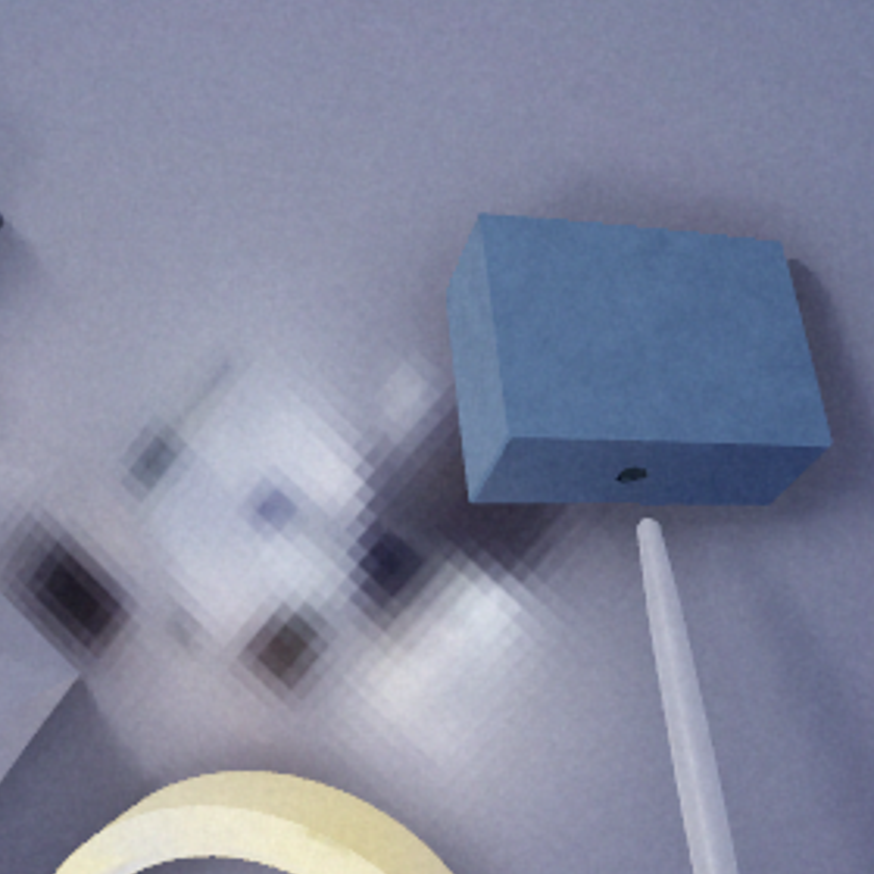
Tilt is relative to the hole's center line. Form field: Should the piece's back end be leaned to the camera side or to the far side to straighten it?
The back end should be leaned 10° to the far side.

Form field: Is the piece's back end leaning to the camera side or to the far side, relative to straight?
The back end leans 10° to the camera side.
